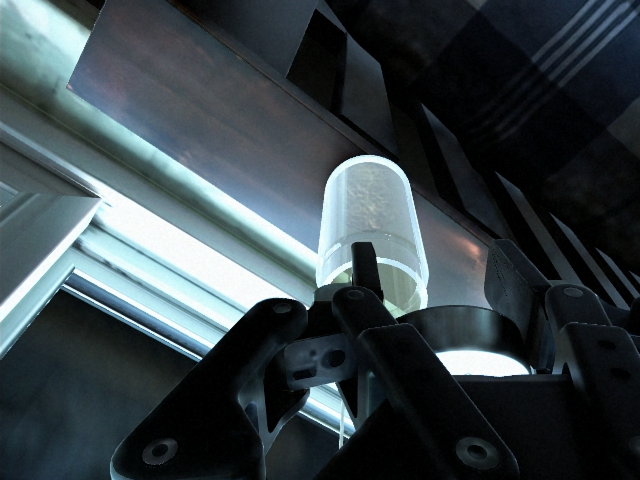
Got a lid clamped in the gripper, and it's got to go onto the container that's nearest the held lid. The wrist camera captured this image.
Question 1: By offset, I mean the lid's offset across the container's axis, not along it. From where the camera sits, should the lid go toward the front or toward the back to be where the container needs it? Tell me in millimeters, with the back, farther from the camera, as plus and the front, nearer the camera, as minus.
+2.0 mm

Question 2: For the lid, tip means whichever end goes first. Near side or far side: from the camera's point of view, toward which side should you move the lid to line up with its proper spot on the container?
Far side

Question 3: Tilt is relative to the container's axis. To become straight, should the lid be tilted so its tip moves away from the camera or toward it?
It should be tilted so its tip moves away from the camera.

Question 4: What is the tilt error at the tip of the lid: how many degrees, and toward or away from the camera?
17° toward the camera

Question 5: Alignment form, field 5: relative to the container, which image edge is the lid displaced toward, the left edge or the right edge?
Right edge

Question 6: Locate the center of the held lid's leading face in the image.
(443, 344)

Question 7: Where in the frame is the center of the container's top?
(373, 301)

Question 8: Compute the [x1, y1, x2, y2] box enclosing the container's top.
[320, 257, 426, 340]

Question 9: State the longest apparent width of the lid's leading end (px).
150 px

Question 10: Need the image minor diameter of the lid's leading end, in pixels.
72 px

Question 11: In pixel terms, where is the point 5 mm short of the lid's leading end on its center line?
(446, 360)

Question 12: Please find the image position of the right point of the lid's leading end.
(520, 338)

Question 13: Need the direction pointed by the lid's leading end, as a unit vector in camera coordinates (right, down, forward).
[0.02, -0.75, 0.66]

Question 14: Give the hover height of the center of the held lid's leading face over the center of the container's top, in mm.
26.7 mm

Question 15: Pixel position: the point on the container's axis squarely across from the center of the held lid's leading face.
(376, 356)

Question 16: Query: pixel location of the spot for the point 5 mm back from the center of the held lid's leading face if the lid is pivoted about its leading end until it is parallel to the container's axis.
(446, 357)

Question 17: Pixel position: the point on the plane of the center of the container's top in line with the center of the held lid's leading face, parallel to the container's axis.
(431, 290)
